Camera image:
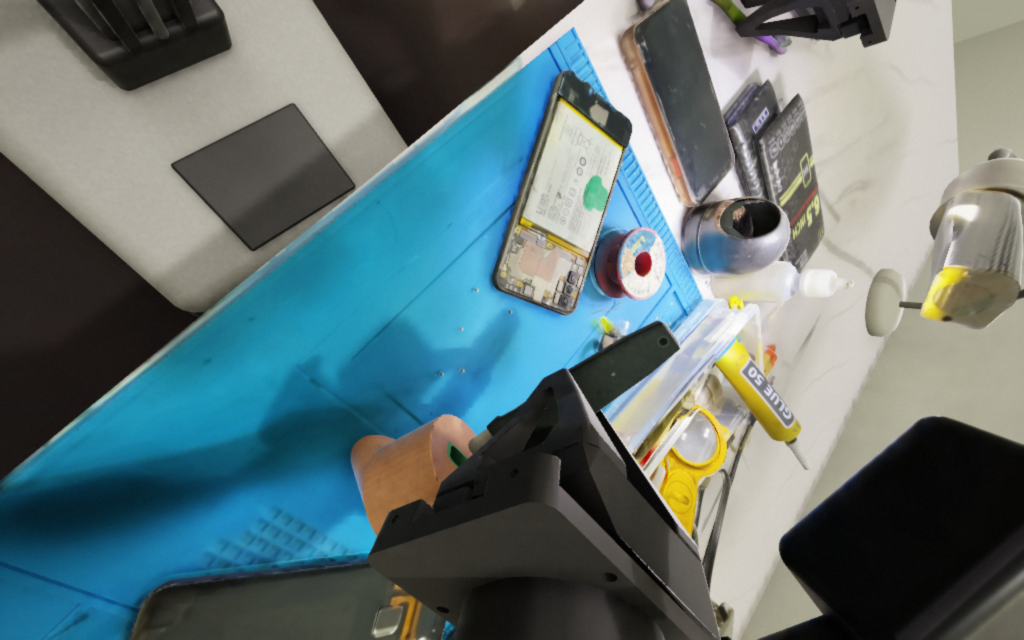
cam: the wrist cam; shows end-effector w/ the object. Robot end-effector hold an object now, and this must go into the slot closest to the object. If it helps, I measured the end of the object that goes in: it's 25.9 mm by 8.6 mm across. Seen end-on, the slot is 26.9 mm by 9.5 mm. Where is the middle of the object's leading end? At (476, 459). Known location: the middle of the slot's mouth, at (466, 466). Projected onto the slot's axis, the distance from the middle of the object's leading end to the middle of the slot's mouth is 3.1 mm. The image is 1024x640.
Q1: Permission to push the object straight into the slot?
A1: Not yet. Swing the object's tail end 6 deg down in the image, pivoting on its leading end. Twist it 22 deg counterclockwise, as seen from its tail end. Shift the object 0.7 mm down in the image and 7.6 mm towards the camera. Then slide it straight in.
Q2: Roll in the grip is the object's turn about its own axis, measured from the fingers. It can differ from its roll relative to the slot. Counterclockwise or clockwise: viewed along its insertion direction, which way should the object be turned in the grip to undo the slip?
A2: It should be turned counterclockwise in the grip.
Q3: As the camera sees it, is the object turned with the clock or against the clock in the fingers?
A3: with
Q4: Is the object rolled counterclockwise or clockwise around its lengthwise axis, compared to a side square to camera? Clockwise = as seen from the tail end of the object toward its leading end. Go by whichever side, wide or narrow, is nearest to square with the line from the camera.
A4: counterclockwise
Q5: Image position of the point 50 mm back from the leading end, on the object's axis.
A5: (552, 410)
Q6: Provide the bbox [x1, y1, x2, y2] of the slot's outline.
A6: [449, 443, 480, 488]
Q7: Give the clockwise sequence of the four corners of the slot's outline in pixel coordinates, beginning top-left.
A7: (451, 443), (480, 472), (480, 488), (449, 458)
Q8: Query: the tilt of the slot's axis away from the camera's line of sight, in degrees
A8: 62 deg
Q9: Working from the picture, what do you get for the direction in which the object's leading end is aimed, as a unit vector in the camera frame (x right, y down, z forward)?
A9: [-0.80, 0.57, 0.19]
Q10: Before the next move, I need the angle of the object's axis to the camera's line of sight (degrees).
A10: 63 deg
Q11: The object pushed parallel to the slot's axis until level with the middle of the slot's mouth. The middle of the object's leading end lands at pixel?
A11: (471, 461)
